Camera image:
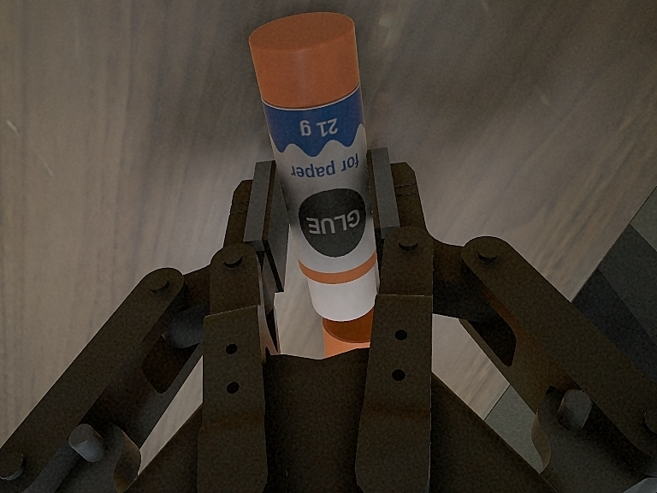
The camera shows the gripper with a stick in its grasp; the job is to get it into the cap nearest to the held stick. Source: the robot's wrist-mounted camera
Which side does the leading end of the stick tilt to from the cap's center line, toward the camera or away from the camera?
away
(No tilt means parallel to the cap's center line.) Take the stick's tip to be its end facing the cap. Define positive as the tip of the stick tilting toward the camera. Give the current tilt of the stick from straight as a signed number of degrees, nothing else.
-9
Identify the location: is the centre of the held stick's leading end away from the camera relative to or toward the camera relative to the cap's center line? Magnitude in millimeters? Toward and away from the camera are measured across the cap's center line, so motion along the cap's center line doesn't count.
toward, 2.8 mm
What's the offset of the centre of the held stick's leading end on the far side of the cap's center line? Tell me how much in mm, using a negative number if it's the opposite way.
-2.8
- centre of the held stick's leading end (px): [344, 296]
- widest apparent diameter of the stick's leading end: 65 px
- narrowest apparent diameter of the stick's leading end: 46 px
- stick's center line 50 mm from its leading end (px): [326, 186]
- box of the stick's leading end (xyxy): [312, 274, 377, 321]
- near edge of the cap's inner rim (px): [358, 341]
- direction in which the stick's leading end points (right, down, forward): [0.13, 0.76, 0.63]
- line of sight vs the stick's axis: 45 degrees
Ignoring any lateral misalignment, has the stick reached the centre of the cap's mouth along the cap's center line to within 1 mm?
no
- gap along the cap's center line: 13.3 mm
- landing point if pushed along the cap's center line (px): [345, 324]
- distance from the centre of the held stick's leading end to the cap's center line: 5.6 mm
